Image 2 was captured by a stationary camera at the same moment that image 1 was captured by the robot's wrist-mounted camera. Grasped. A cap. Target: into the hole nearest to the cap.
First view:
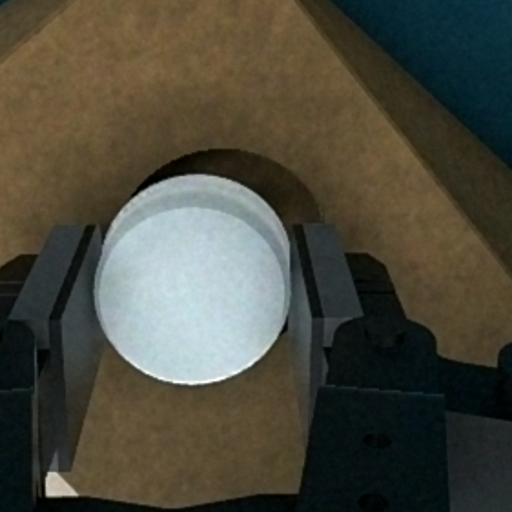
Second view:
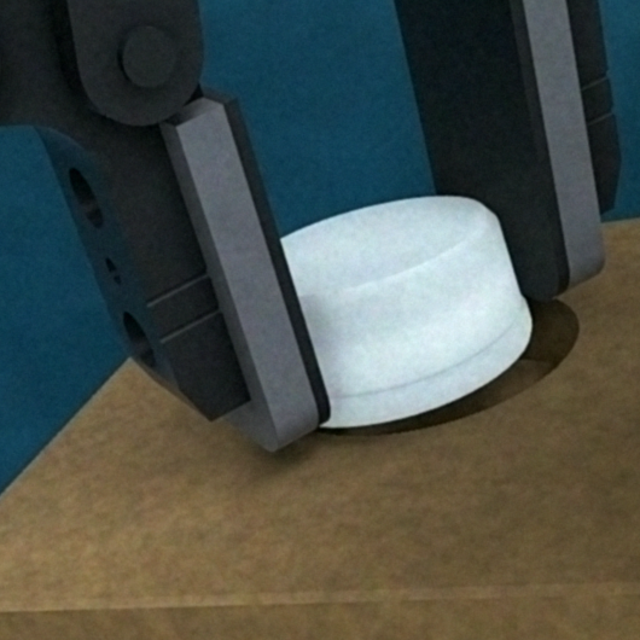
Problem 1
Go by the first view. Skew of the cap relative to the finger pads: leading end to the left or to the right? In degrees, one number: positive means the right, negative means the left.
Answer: 0
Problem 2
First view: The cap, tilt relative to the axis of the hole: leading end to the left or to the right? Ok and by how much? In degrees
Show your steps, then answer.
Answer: Leading end at (197, 264)
10 mm back along its center line: (195, 283)
If it were straight, that would be at (197, 284)
The difference has a component of 1.2 px to the left
At about 6.45 px/mm, that's 1.2 / 6.45 = 0.2 mm
Its back end leans asin(0.2 / 10) = 1° that way, so its leading end points to the right
=> Right, 1°
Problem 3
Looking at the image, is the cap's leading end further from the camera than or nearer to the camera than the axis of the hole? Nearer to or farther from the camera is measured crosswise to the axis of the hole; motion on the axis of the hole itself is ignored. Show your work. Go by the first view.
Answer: The first view: leading end at (197, 264), hole at (222, 253)
The second view: leading end at (401, 364), hole at (426, 358)
Let g be the gap along the axis, d the offset away from the first view's camera, and s the offset to the right in the first view
s ≈ -4.1 mm
In the first view it looks 1.6 mm out along the axis: 0.3 g + 0.95 d + 0.04 s = 1.6
In the second view it looks 0.2 mm out along the axis: 0.92 g - 0.36 d + 0.19 s = 0.2
Solving: g = 1.6 mm, d = 1.4 mm
=> Further
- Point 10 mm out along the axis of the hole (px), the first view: (223, 271)
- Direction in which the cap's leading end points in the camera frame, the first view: [-0.04, -0.25, 0.97]
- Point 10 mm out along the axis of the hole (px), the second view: (405, 280)
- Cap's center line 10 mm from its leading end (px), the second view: (377, 285)
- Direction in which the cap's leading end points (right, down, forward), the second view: [0.30, 0.83, 0.47]
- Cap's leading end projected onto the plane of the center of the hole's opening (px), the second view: (404, 376)
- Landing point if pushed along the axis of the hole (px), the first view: (197, 261)
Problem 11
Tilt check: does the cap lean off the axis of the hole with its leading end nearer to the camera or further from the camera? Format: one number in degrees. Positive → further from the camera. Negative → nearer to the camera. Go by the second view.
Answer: 0
